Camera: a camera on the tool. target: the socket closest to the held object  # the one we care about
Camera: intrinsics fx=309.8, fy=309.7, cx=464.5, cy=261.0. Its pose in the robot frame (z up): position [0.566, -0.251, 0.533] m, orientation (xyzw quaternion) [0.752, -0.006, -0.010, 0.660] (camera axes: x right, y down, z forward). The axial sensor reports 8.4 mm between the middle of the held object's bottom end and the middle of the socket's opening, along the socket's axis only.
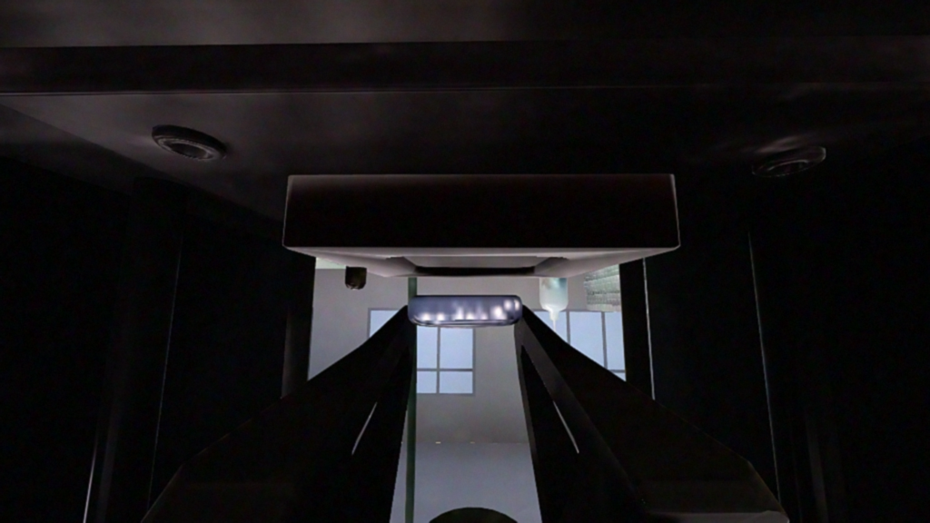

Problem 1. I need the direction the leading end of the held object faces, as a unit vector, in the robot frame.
[-0.01, 0.00, -1.00]

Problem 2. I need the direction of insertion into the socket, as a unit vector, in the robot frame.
[0.00, 0.00, -1.00]

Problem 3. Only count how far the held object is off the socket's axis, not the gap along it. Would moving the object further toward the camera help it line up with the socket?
Yes

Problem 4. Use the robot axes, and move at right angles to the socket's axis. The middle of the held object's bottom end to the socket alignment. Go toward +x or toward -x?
+x

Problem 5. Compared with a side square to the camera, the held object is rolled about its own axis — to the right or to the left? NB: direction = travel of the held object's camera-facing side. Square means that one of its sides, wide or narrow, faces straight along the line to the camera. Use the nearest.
right

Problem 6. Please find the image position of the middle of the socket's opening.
(476, 268)

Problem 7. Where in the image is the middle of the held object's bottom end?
(463, 295)

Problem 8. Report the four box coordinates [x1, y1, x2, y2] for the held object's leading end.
[404, 294, 526, 296]

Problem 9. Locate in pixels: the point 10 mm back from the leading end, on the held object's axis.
(463, 322)

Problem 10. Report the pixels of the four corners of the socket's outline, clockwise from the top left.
(376, 256), (579, 256), (535, 275), (415, 275)

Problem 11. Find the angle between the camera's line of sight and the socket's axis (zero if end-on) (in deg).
84°

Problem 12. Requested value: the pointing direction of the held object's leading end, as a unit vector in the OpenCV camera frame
[0.00, -0.99, 0.13]

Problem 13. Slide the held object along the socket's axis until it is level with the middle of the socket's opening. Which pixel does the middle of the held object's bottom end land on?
(464, 274)
